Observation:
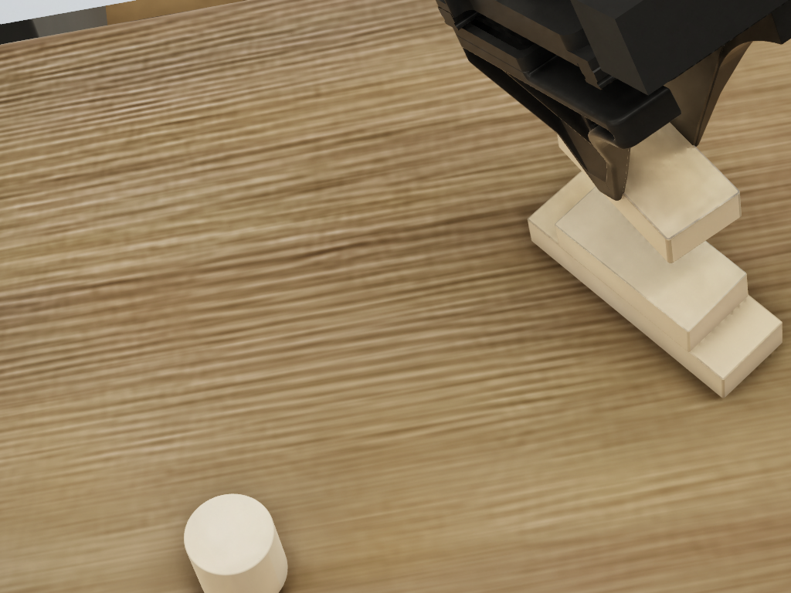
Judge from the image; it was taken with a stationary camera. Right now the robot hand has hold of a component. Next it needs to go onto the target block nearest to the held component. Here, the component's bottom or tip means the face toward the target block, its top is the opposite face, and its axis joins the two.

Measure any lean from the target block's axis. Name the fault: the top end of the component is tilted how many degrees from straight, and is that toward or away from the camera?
3 degrees away from the camera
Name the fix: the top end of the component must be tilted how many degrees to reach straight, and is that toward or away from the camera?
3 degrees toward the camera
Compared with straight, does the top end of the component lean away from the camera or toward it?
away
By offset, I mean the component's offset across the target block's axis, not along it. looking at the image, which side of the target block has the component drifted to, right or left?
right
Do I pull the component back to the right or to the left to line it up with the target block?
left
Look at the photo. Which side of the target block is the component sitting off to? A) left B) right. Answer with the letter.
B
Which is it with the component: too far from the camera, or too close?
Too far from the camera, 11.5 mm.
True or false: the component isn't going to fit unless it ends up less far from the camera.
True
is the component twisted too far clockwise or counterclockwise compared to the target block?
clockwise
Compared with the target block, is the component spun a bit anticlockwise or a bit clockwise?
clockwise
